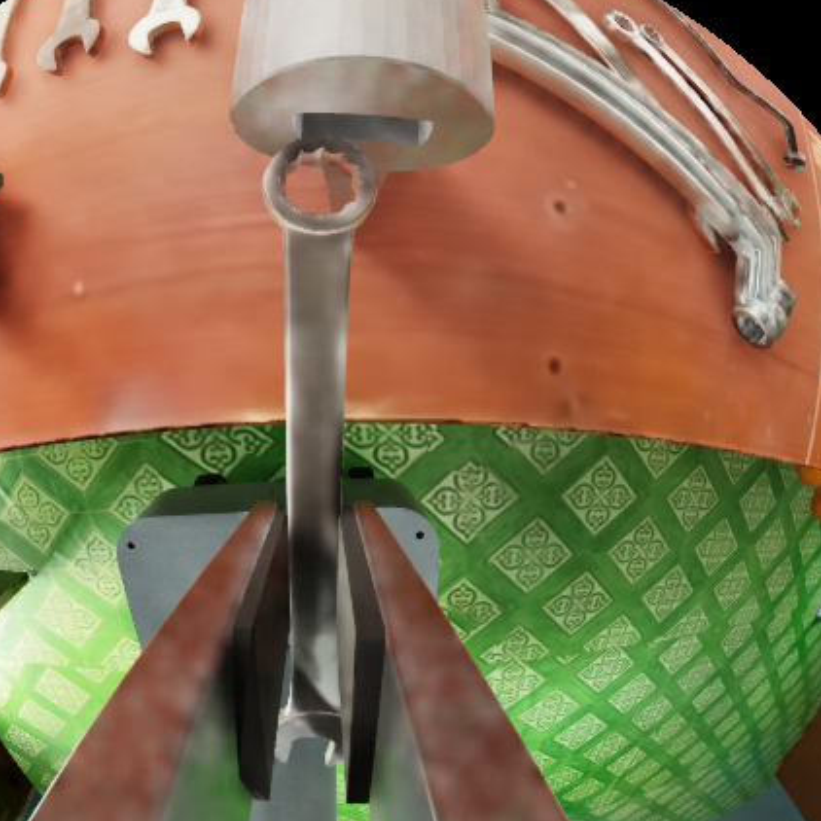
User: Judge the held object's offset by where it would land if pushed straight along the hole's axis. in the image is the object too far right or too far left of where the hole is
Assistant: too far left

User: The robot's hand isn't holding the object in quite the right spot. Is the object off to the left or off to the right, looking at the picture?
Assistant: It's off to the left.

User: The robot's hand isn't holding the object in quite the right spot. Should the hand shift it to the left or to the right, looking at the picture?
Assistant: It should shift it to the right.

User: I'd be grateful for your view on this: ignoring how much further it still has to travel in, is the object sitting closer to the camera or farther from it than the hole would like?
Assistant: farther

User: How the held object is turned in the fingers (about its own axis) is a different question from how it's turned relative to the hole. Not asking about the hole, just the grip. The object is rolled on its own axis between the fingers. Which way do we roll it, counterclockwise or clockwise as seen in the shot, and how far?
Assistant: Counterclockwise, 4.1°

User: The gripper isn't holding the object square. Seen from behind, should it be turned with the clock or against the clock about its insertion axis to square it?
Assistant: It should be turned against the clock.

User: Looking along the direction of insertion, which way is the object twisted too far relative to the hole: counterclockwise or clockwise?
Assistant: clockwise

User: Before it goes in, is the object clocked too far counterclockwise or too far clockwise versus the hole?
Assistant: clockwise
